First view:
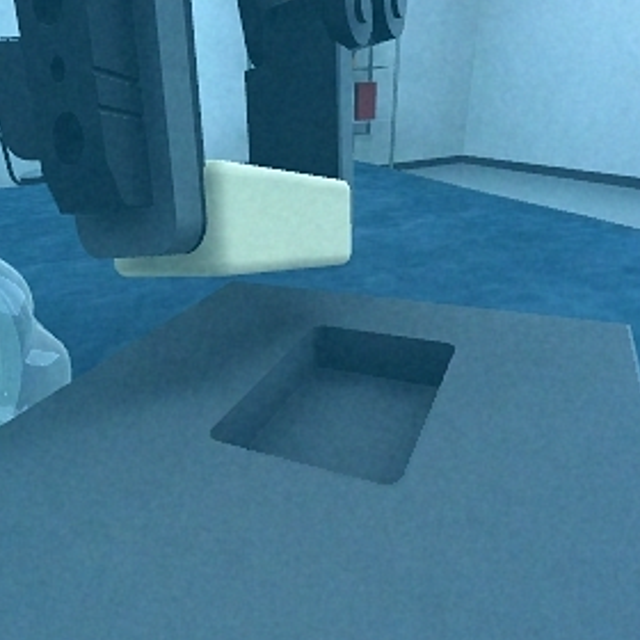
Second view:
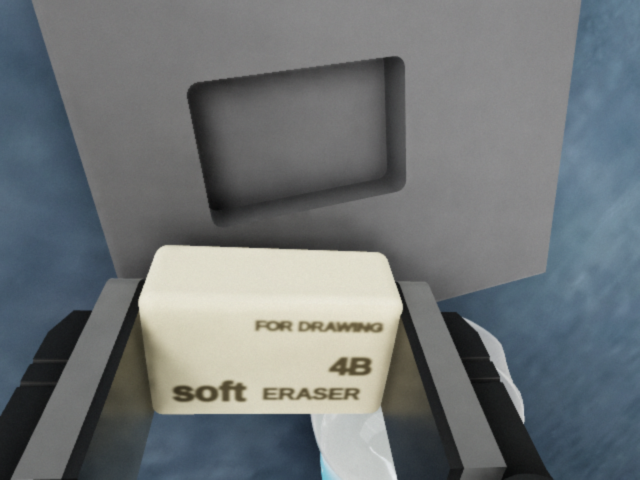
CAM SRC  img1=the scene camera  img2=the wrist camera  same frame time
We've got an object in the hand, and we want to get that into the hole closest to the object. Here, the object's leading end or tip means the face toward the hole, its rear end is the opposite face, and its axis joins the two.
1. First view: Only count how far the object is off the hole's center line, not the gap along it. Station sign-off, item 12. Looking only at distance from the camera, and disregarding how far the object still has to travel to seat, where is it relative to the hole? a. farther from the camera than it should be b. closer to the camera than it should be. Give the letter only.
a
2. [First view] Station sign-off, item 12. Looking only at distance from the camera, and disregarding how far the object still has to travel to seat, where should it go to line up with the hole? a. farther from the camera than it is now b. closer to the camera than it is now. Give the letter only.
b
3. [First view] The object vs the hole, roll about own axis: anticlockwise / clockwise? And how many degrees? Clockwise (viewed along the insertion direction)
9.0° clockwise
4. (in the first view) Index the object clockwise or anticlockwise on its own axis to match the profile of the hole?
Anticlockwise
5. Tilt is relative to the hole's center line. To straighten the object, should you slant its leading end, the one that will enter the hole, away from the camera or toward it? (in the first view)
away
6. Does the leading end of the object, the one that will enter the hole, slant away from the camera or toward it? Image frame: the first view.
toward
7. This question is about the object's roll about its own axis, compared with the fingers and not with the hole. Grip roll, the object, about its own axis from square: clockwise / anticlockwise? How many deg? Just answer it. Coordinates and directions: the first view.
1.4° clockwise
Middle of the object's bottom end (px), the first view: (242, 270)
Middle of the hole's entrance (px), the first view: (345, 384)
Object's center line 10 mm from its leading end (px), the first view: (239, 214)
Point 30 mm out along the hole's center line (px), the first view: (349, 186)
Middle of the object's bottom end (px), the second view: (272, 302)
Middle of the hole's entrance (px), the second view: (308, 143)
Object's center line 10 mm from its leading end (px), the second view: (271, 339)
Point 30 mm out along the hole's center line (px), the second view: (370, 191)
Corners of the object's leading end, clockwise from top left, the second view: (157, 240), (386, 248), (366, 353), (167, 351)
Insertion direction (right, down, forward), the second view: [-0.31, -0.40, 0.86]
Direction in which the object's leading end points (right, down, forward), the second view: [-0.08, -0.53, 0.84]
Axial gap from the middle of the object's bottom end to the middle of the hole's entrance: 1.24 cm
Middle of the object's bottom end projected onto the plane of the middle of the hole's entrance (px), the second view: (258, 272)
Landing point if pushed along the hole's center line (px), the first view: (248, 330)
